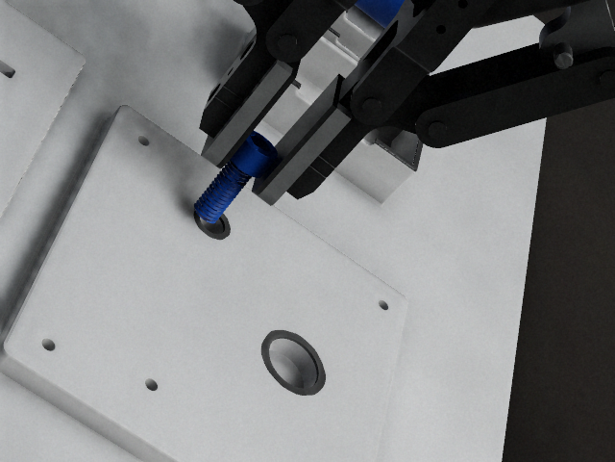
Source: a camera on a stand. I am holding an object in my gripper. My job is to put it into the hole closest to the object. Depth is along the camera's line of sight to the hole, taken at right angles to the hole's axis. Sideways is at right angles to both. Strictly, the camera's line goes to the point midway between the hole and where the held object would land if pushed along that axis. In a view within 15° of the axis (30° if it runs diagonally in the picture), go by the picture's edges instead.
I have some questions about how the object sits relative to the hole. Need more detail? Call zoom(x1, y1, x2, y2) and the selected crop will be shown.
zoom(120, 100, 280, 260)
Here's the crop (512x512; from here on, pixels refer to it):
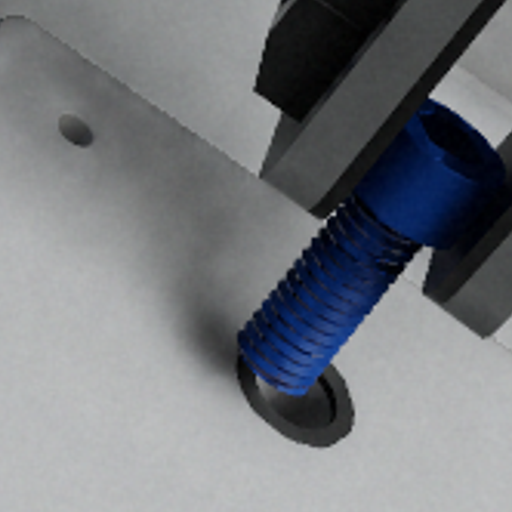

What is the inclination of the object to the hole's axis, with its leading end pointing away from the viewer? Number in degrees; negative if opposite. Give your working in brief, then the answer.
Leading end at (270,364)
20 mm back along its center line: (399,203)
If it were straight, that would be at (391,234)
The difference has a component of 34.9 px away from the viewer
At about 6.7 px/mm, that's 34.9 / 6.7 = 5.2 mm
Its rear end leans asin(5.2 / 20) = 15° that way, so its leading end points toward the viewer
So: -15

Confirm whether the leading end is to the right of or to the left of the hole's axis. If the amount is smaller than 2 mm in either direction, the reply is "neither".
left

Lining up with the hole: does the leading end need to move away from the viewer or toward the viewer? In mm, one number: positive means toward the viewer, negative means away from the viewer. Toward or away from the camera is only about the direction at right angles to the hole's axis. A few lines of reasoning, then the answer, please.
Leading end at (270,364), hole at (296,390)
Gap along the axis ≈ 4.2 mm
Pushed straight in, it lands at (245,391)
Its miss has a component of 35.7 px toward the viewer
Scale that way ≈ 6.86 px/mm
Offset = 35.7 / 6.86 = 5.2 mm
So: -5.2

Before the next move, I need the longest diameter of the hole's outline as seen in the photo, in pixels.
96 px

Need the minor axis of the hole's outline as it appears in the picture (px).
59 px

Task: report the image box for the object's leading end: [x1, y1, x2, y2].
[232, 333, 308, 396]

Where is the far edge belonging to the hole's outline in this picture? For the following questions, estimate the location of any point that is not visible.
(316,368)

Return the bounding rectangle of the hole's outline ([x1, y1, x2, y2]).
[256, 350, 337, 429]

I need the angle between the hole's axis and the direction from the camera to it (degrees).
52°

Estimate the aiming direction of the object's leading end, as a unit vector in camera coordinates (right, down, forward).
[-0.60, 0.72, 0.36]
